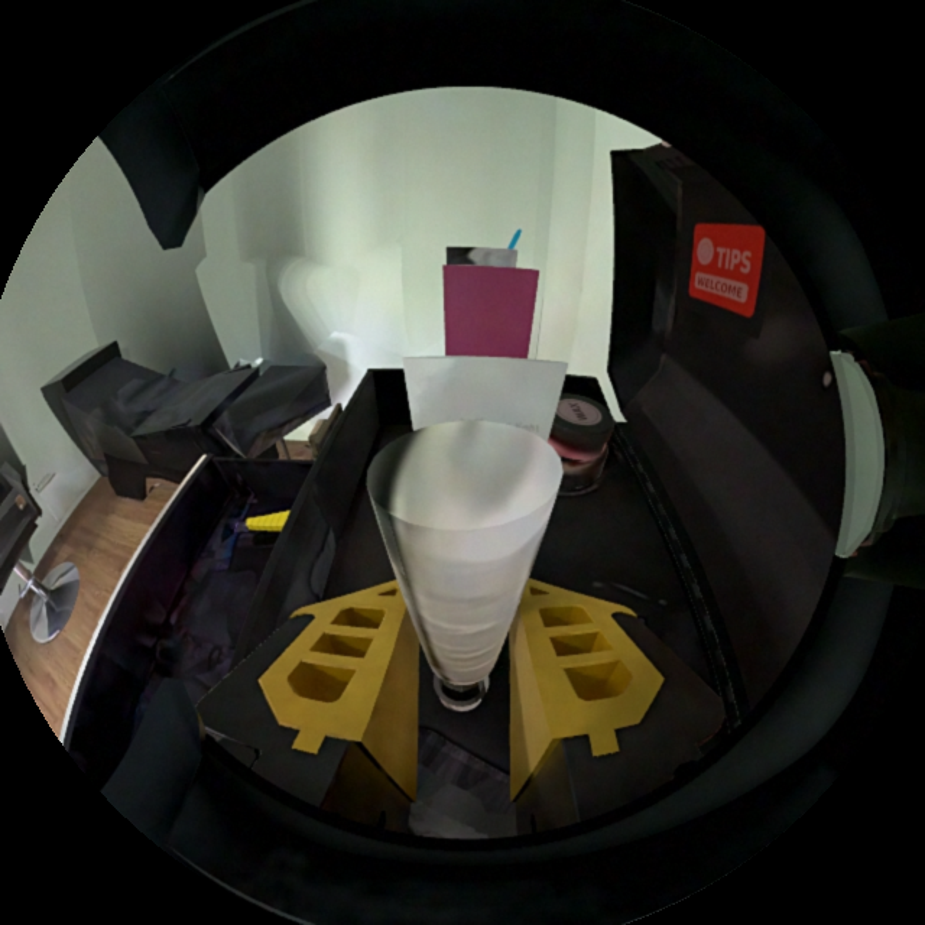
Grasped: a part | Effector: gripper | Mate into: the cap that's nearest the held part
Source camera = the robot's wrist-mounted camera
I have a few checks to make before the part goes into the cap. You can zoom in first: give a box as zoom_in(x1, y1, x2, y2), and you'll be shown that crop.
zoom_in(380, 580, 530, 730)
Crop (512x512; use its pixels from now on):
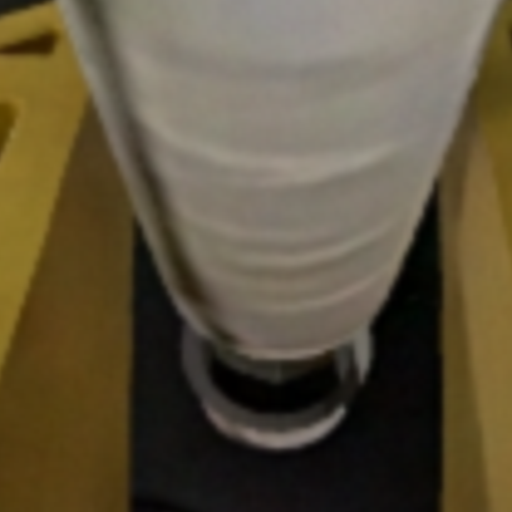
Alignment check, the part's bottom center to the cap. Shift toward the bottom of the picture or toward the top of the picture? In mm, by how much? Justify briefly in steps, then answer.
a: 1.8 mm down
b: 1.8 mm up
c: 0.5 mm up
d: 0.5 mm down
Bottom at [275, 317], cap at [275, 346]
Gap along the axis ≈ 8.3 mm
Pushed straight in, it lands at [274, 332]
Its miss has a component of 13.3 px toward the top of the picture
Scale that way ≈ 7.29 px/mm
Offset = 13.3 / 7.29 = 1.8 mm
Answer: a
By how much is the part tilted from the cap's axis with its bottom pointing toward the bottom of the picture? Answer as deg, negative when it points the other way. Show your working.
Bottom at [275, 317]
50 mm back along its center line: [280, 142]
If it were straight, that would be at [285, 168]
The difference has a component of 25.7 px toward the top of the picture
At about 10.77 px/mm, that's 25.7 / 10.77 = 2.4 mm
Its top leans asin(2.4 / 50) = 3° that way, so its bottom points toward the bottom of the picture
Answer: +3
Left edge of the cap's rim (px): [199, 344]
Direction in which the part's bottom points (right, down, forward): [-0.01, 0.80, 0.60]
